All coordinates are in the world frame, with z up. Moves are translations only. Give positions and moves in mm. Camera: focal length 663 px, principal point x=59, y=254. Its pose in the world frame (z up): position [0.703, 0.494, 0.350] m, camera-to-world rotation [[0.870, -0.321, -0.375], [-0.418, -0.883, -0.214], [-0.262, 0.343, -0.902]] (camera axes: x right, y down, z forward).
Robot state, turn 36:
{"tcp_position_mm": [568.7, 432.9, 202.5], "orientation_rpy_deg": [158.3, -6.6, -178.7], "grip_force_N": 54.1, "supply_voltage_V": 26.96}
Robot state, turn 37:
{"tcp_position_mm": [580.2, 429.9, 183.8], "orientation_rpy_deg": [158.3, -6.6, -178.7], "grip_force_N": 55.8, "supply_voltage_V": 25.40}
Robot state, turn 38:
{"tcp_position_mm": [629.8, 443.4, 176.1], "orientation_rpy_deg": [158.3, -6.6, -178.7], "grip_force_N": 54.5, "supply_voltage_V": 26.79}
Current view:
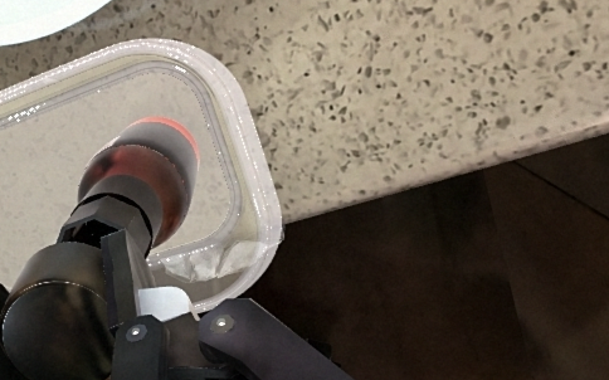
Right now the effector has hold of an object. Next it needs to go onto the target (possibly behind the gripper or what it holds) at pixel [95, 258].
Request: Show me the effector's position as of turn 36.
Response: [568.7, 432.9, 202.5]
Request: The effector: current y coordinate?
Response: 443.4
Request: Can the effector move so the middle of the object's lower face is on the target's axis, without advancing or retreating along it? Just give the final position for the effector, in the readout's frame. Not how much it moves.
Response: [634.5, 446.9, 176.1]
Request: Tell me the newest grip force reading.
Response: 54.5 N
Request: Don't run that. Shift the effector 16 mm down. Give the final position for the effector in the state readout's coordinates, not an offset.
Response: [629.8, 443.4, 160.1]
